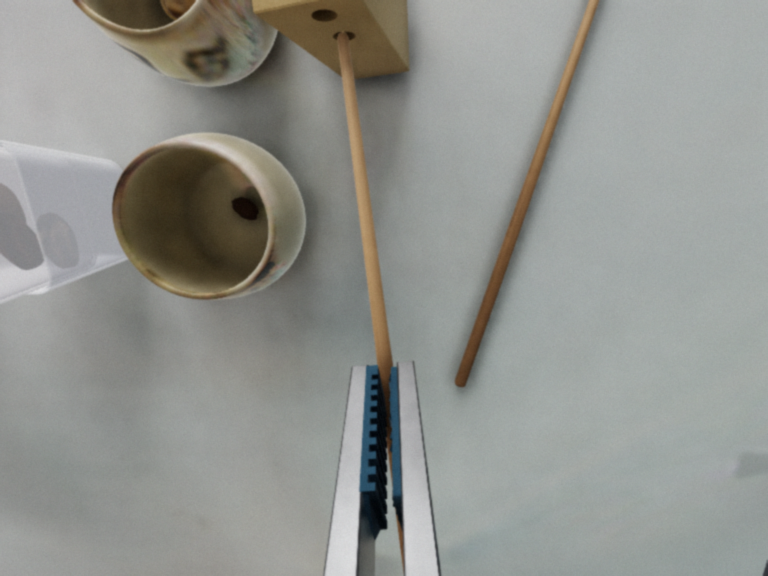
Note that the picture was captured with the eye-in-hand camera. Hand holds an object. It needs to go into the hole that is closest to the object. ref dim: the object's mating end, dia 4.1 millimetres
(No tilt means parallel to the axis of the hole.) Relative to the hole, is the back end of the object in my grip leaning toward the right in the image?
Yes
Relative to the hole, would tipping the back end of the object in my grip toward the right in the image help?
No
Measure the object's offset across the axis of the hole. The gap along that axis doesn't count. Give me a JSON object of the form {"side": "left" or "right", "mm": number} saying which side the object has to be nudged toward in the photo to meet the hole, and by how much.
{"side": "left", "mm": 5.3}
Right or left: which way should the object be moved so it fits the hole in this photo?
left
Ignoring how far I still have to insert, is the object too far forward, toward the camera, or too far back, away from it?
It's too far back.
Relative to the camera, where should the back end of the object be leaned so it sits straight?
Away from the camera
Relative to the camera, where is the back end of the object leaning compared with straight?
Toward the camera
